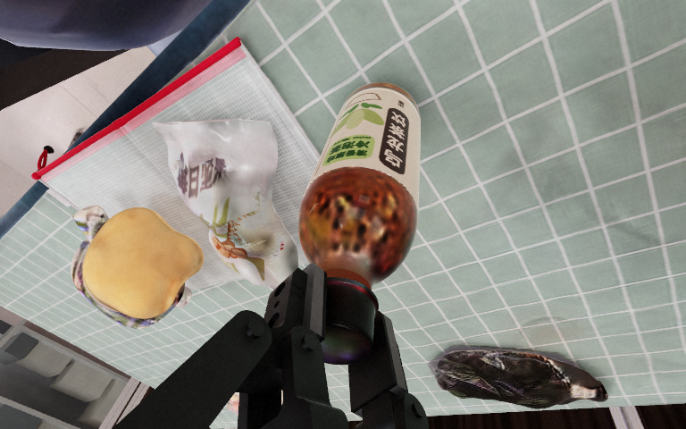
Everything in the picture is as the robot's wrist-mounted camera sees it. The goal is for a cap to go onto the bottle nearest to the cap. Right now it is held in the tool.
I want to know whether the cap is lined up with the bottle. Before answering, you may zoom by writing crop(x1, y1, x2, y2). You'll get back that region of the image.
crop(290, 240, 410, 360)
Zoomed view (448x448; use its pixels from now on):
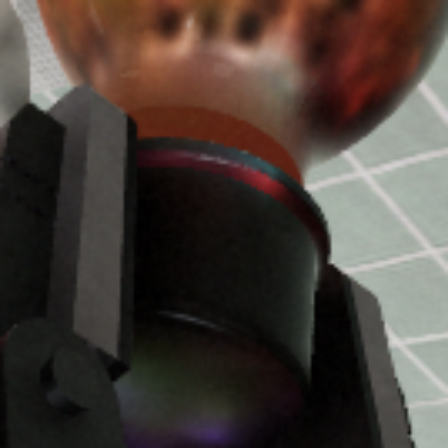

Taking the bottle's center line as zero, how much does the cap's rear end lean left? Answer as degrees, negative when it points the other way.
-3.3

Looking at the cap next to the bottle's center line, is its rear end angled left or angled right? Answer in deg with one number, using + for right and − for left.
3.3

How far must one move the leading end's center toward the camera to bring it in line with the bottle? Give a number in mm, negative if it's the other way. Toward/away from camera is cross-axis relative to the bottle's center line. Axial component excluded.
-0.4

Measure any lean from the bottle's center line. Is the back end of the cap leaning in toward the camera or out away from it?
toward

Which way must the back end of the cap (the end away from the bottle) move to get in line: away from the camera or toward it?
Away from the camera

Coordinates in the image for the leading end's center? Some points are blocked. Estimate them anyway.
[186, 231]

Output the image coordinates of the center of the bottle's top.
[195, 176]

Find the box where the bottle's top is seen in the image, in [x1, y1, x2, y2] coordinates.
[89, 105, 304, 241]

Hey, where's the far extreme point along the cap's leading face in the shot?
[168, 312]

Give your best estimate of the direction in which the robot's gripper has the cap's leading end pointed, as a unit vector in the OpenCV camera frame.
[0.12, -0.62, 0.77]

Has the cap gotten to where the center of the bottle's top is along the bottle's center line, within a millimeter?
No

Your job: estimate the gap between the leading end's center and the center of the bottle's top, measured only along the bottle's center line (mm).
8.2 mm

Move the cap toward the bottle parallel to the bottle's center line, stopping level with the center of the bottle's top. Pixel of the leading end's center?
[198, 175]

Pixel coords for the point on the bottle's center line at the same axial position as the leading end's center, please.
[182, 233]

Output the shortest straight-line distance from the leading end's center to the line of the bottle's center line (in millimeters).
0.5 mm
